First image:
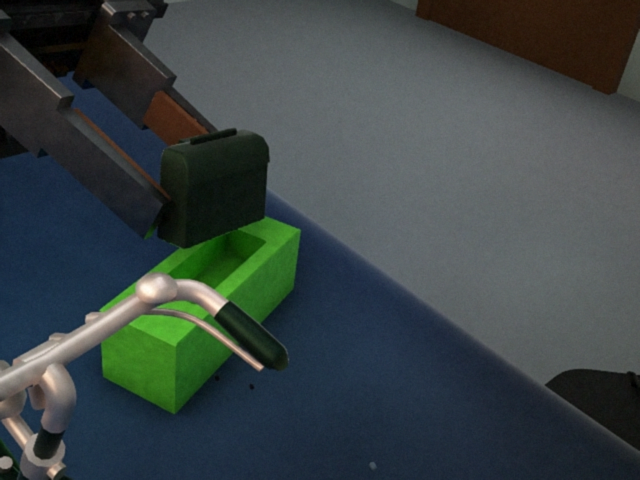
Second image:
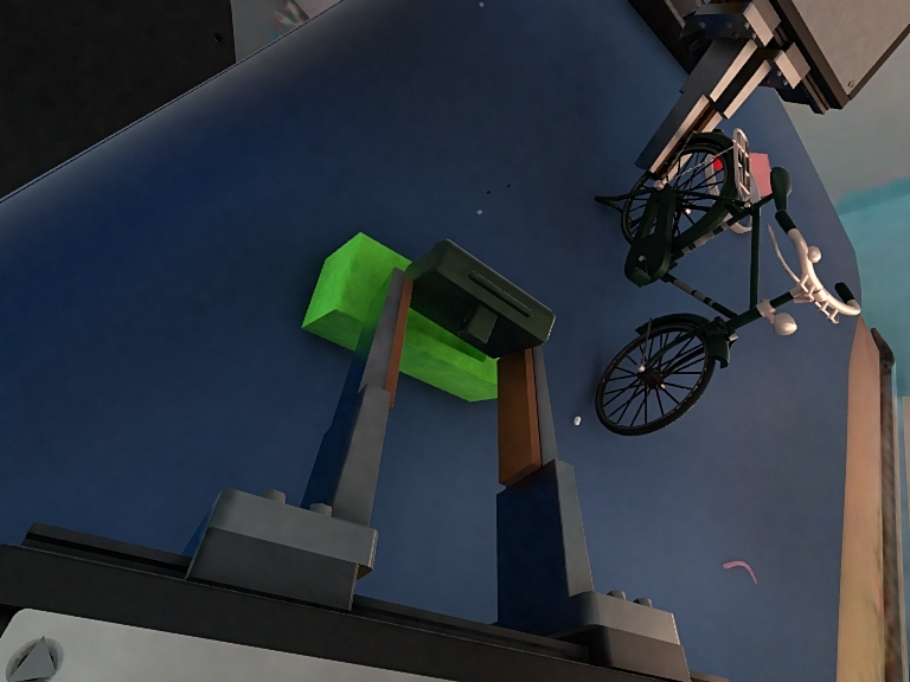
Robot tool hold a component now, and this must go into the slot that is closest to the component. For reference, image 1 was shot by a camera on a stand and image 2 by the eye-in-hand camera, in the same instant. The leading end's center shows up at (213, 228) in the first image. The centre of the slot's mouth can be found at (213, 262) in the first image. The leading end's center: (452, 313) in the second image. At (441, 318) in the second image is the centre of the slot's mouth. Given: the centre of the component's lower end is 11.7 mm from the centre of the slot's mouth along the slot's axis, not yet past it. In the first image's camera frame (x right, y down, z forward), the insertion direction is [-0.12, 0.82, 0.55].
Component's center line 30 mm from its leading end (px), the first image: (219, 146)
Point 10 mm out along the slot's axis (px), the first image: (214, 239)
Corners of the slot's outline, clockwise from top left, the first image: (151, 286), (228, 225), (267, 241), (195, 305)
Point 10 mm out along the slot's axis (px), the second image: (458, 311)
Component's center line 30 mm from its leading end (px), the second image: (499, 290)
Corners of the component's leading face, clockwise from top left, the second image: (408, 263), (507, 328), (494, 360), (391, 297)
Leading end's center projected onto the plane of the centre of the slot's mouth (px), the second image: (432, 320)
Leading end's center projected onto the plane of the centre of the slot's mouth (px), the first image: (212, 255)
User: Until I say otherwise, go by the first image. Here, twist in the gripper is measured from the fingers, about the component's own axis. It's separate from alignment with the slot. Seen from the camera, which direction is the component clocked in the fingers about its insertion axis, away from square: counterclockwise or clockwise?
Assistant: clockwise
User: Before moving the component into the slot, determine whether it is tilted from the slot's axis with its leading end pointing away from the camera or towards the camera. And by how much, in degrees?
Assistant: Towards, 10 degrees
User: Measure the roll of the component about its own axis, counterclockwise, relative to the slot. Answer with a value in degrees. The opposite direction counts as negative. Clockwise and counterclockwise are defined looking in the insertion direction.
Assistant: -9
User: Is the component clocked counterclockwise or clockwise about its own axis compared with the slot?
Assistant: Clockwise
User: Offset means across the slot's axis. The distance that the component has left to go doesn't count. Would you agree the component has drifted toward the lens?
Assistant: No
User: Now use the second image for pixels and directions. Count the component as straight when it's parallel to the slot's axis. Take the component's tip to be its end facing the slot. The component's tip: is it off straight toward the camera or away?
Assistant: Away, by 10°.
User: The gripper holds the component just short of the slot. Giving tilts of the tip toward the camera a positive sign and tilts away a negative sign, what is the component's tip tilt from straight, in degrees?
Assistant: -10°
